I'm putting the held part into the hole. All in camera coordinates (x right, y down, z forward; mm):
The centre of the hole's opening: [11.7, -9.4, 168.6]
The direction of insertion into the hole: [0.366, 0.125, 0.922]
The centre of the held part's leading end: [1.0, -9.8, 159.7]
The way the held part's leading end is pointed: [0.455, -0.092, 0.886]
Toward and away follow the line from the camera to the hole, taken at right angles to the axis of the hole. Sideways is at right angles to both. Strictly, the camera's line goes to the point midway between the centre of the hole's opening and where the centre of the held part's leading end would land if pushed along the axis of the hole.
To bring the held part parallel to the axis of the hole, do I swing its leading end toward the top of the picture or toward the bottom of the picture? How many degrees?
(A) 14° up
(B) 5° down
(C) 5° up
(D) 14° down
D
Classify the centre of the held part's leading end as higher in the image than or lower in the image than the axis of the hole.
lower
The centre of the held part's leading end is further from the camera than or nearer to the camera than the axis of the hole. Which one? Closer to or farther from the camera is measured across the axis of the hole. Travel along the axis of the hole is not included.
further
